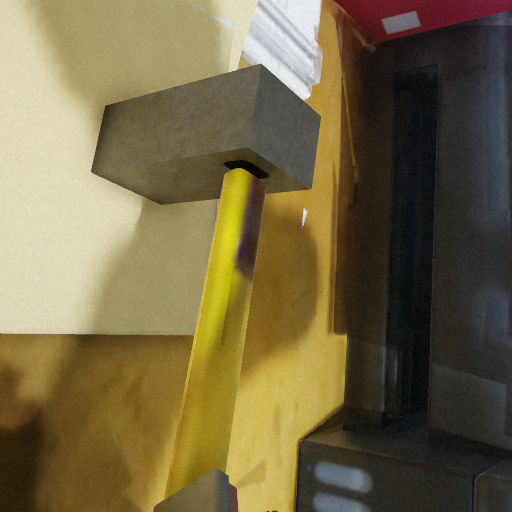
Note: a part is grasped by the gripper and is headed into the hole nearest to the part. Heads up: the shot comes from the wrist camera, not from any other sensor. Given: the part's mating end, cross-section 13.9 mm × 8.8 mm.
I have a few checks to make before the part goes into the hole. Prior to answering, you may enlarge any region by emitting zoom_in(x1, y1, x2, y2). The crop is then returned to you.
zoom_in(150, 100, 350, 300)
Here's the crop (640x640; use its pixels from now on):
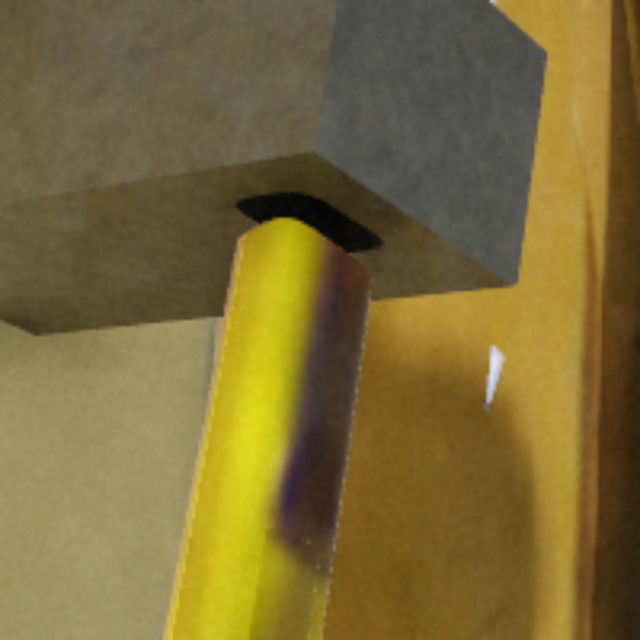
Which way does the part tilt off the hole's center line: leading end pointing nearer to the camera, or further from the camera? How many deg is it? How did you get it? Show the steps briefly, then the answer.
If it were straight, the part would be seen about 70° from end-on
It's seen about 55° from end-on
Its tail end leans 70 - 55 = 15° nearer to the camera, so its leading end points further from the camera
Answer: Further, 15 deg
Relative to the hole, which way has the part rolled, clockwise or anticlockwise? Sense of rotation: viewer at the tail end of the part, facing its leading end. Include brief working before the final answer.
Across its leading end, its midline runs from (262, 213) to (352, 275)
Matched to the hole, that would run from (271, 209) to (343, 278)
So it's rolled about 11° anticlockwise
Answer: Anticlockwise
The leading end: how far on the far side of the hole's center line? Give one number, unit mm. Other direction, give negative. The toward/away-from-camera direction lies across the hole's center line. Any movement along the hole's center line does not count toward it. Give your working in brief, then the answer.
Leading end at (308, 245), hole at (310, 224)
Gap along the axis ≈ 3.1 mm
Pushed straight in, it lands at (312, 216)
Its miss has a component of 8.4 px nearer to the camera
Scale that way ≈ 3.52 px/mm
Offset = 8.4 / 3.52 = 2.4 mm
Answer: -2.4
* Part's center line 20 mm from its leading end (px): (280, 412)
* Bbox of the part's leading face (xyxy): [247, 206, 368, 281]
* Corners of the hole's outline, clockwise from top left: (222, 201), (305, 188), (395, 247), (314, 257)
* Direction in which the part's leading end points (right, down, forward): [0.13, -0.88, 0.47]
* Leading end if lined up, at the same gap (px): (305, 252)
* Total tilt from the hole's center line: 15 deg
